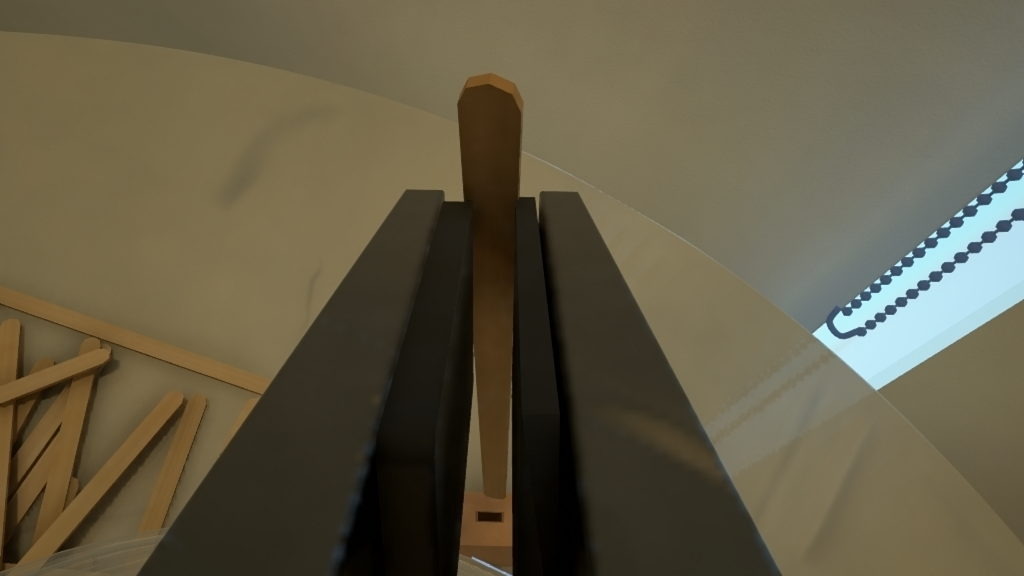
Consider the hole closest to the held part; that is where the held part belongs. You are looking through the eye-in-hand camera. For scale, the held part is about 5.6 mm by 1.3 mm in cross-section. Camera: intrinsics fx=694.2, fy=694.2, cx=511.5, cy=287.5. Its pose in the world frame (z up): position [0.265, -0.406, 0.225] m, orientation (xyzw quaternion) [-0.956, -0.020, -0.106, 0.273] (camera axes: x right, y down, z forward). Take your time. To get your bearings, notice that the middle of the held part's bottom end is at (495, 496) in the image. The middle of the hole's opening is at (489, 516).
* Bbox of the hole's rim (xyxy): [477, 512, 501, 521]
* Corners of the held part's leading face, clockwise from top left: (486, 492), (504, 495), (503, 500), (486, 497)
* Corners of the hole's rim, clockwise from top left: (478, 512), (501, 512), (501, 521), (477, 521)
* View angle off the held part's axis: 14 degrees
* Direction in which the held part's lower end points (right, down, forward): [-0.02, 0.51, 0.86]
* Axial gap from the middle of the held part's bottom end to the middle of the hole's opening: 21 mm
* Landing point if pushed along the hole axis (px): (480, 516)
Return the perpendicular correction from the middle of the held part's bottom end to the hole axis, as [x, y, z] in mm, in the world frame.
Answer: [2.7, 0.1, 0.0]
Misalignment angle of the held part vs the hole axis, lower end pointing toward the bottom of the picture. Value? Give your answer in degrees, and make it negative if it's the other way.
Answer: -1
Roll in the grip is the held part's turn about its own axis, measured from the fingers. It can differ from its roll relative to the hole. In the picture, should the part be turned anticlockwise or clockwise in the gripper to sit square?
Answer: anticlockwise
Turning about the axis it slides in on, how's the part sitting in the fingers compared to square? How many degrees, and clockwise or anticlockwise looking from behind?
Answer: 9 degrees clockwise
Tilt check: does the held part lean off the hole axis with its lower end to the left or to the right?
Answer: Right
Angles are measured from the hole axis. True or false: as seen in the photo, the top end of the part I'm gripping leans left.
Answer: True
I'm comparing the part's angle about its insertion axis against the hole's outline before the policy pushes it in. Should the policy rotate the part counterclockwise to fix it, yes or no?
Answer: Yes.
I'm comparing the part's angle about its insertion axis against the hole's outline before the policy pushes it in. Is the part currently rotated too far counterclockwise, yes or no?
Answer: No.
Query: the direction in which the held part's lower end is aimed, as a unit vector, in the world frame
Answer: [0.20, 0.02, -0.98]
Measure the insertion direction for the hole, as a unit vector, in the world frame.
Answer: [0.00, 0.00, -1.00]
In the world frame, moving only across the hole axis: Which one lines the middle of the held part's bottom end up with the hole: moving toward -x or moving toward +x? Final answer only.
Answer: +x
